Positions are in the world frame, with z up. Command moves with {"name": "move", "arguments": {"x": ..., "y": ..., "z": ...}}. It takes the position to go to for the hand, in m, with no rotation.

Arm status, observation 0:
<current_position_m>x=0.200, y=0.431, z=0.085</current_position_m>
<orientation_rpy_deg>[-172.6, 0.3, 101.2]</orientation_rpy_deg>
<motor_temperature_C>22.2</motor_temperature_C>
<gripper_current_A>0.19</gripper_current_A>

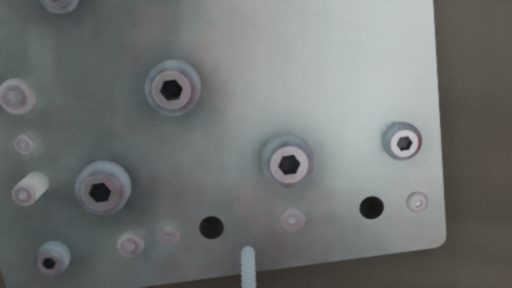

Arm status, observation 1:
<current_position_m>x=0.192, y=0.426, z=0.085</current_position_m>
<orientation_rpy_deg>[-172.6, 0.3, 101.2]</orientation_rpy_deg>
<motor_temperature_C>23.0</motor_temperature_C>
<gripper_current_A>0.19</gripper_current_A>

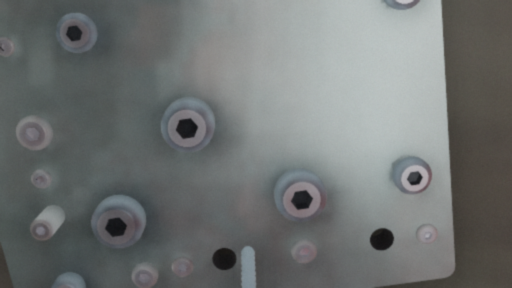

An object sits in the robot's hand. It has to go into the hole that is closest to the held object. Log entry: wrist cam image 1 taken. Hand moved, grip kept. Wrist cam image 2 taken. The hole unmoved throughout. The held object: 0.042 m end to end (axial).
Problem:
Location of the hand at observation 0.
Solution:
x=0.200, y=0.431, z=0.085
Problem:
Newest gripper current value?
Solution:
0.19 A
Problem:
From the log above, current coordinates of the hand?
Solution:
x=0.192, y=0.426, z=0.085
